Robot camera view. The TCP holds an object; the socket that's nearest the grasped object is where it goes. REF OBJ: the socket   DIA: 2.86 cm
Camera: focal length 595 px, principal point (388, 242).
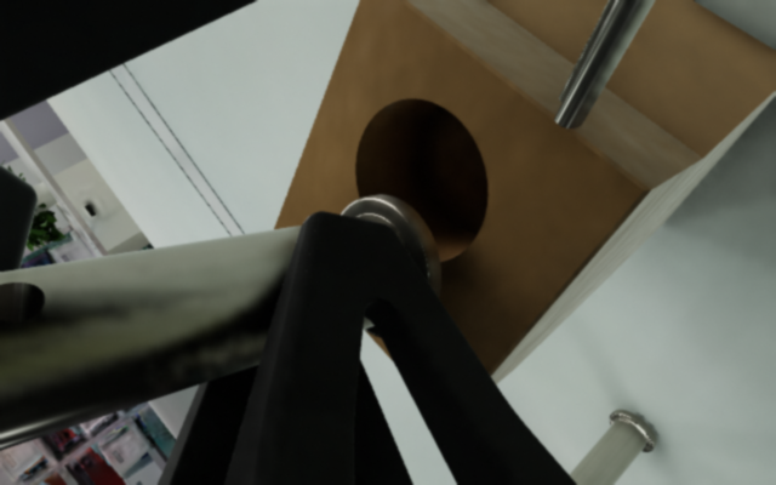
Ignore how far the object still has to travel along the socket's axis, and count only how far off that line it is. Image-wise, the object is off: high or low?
Low
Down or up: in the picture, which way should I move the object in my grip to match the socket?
up
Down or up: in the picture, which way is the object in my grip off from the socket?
down
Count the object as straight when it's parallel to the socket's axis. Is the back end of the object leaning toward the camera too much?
No
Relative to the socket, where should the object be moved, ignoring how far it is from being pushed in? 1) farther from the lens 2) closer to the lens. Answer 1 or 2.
2
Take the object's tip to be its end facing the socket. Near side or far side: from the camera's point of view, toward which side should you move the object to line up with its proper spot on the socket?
Near side
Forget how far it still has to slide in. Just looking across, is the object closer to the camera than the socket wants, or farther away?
farther away
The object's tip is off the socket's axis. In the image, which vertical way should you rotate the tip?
Up
